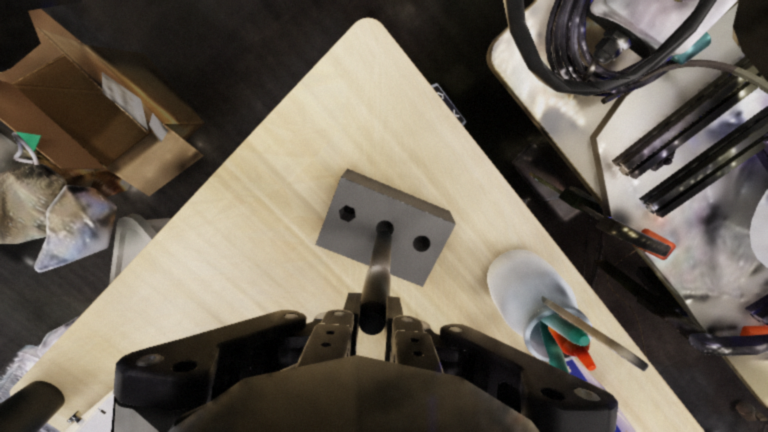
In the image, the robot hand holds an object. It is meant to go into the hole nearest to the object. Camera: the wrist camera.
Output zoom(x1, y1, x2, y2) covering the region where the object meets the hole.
zoom(330, 170, 430, 270)
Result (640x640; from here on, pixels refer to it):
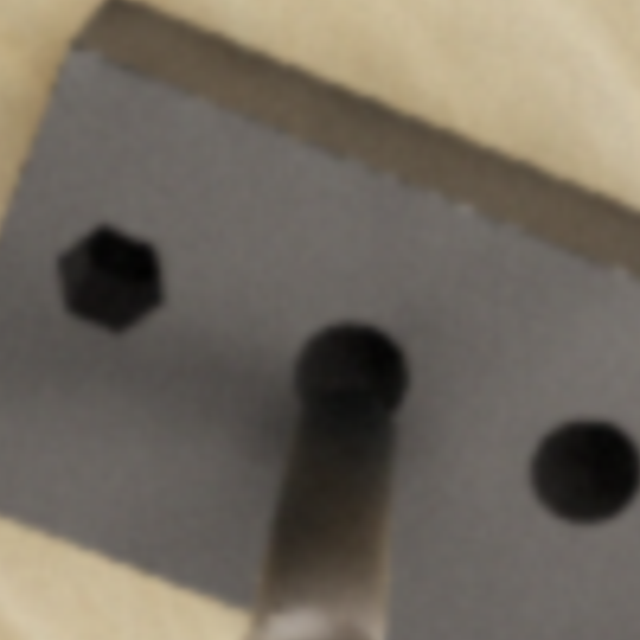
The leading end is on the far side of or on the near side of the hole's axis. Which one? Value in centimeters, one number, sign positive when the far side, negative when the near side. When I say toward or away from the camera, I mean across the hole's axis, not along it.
0.7
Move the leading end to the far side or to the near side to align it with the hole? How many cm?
0.7 cm to the near side
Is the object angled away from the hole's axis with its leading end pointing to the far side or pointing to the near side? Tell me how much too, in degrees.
4.2 degrees to the far side
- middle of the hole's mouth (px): (351, 377)
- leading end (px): (344, 436)
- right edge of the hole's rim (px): (408, 384)
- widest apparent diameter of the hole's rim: 115 px
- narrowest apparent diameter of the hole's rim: 107 px
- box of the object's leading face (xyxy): [291, 386, 397, 486]
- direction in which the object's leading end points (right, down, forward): [0.04, -0.25, 0.97]
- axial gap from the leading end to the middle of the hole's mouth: 0.5 cm
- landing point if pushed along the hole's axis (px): (345, 422)
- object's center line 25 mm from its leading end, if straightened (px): (335, 511)
